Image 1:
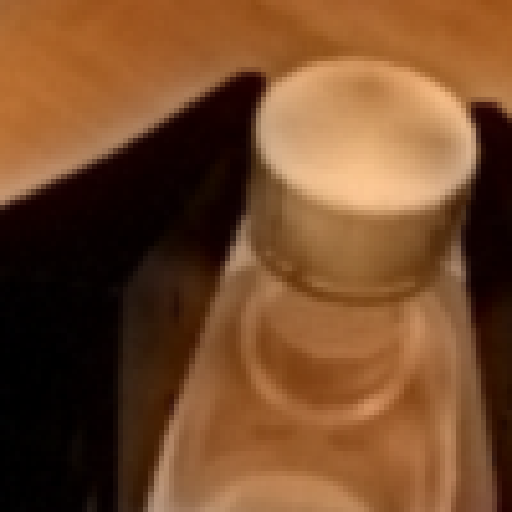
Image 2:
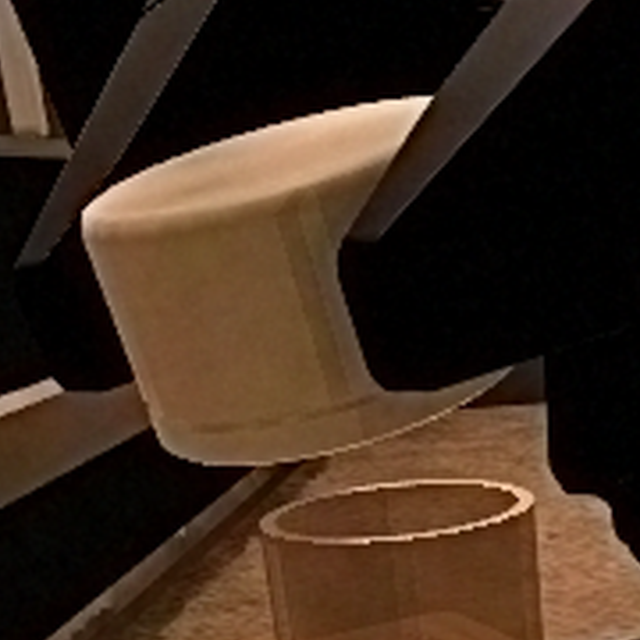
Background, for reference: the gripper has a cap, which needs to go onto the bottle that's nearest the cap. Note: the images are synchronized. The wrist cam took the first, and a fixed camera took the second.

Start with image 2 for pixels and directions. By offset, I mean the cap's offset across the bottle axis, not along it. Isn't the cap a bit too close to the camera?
Yes
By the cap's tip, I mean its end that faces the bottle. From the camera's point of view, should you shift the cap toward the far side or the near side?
The far side
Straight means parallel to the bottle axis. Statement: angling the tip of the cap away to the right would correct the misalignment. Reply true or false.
false
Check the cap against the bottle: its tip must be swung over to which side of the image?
Left
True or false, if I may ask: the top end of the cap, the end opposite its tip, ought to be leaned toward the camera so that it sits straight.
False
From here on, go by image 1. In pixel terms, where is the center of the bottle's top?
(338, 283)
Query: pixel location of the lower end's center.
(351, 222)
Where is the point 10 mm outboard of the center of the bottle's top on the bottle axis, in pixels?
(343, 253)
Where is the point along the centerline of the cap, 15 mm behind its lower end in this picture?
(363, 148)
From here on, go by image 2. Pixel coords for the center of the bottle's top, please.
(396, 508)
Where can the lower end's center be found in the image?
(343, 386)
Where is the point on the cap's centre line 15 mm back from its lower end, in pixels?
(289, 205)
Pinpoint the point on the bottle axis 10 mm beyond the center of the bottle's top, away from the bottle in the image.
(384, 395)
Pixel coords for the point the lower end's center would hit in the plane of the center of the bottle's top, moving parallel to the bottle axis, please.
(359, 519)
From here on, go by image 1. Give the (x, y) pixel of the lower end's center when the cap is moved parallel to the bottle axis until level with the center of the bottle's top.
(344, 258)
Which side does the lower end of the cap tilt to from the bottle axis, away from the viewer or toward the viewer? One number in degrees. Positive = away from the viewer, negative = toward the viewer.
-14
